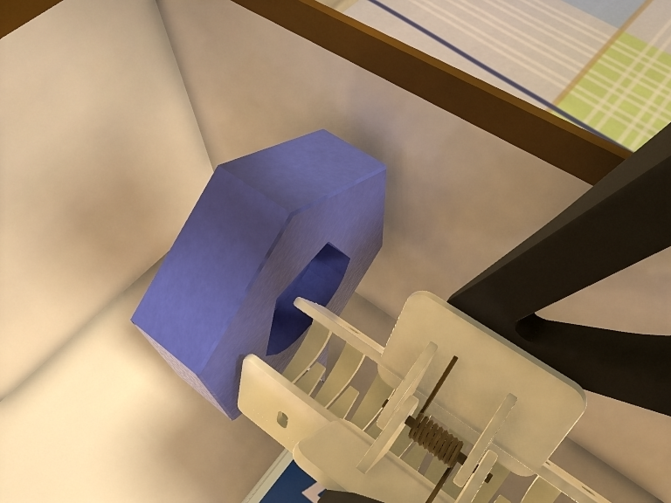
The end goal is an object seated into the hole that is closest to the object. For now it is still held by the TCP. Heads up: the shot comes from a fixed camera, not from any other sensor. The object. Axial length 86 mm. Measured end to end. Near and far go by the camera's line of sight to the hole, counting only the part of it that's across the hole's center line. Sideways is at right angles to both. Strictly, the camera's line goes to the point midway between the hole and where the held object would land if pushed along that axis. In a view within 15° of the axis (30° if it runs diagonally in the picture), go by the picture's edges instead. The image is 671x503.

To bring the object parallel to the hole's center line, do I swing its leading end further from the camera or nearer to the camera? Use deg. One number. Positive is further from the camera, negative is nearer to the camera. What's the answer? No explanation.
0

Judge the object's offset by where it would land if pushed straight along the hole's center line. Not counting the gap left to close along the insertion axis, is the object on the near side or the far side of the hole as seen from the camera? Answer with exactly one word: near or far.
near

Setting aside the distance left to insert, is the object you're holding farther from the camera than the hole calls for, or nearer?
Nearer

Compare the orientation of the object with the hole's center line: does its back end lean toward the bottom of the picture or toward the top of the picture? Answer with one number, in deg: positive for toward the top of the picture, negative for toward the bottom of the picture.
1
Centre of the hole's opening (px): (308, 297)
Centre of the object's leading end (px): (277, 347)
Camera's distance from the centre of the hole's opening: 15.2 cm
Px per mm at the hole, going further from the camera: 1.3
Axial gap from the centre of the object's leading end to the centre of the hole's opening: 3.0 mm
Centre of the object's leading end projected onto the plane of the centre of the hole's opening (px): (268, 340)
